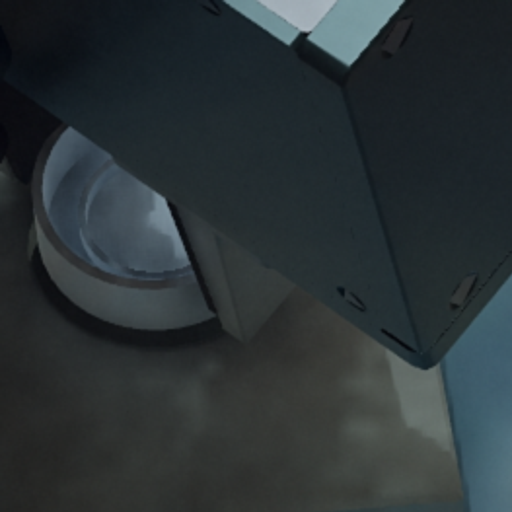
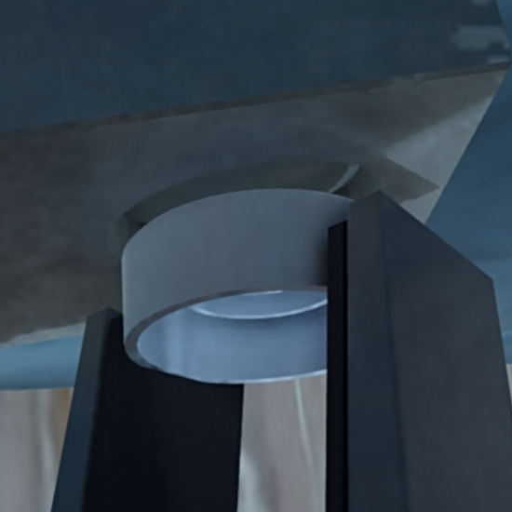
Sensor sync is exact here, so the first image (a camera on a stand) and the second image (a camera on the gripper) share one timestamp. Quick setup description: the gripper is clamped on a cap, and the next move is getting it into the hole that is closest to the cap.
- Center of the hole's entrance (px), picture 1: (154, 248)
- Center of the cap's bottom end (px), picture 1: (158, 229)
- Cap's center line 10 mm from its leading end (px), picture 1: (155, 192)
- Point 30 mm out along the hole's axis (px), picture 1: (158, 113)
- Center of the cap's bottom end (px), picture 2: (260, 249)
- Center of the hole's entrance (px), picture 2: (250, 223)
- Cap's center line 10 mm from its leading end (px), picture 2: (266, 324)
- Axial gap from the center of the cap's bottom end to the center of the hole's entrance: 3.4 mm
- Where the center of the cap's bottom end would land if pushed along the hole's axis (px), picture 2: (255, 224)
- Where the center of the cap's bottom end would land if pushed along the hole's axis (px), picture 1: (158, 244)
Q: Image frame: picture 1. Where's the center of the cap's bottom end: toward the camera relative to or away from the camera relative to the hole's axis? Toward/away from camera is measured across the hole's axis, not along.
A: Away
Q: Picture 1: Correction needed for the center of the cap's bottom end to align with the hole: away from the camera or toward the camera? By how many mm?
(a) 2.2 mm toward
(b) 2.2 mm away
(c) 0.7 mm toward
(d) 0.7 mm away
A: c
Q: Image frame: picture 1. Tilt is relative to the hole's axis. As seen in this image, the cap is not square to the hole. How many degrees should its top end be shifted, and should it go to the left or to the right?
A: 4 degrees, to the right
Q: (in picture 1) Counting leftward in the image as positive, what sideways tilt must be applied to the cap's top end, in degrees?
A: -4°
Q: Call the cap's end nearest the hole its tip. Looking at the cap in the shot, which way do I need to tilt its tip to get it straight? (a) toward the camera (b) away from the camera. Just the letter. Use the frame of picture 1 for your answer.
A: a
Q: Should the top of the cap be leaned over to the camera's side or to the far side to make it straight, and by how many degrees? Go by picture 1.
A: To the far side, 7 degrees.
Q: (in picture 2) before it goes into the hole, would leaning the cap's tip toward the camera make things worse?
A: no
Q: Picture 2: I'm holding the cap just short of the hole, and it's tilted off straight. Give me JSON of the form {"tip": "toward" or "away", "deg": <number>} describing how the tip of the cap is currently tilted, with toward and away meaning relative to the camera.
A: {"tip": "away", "deg": 5}
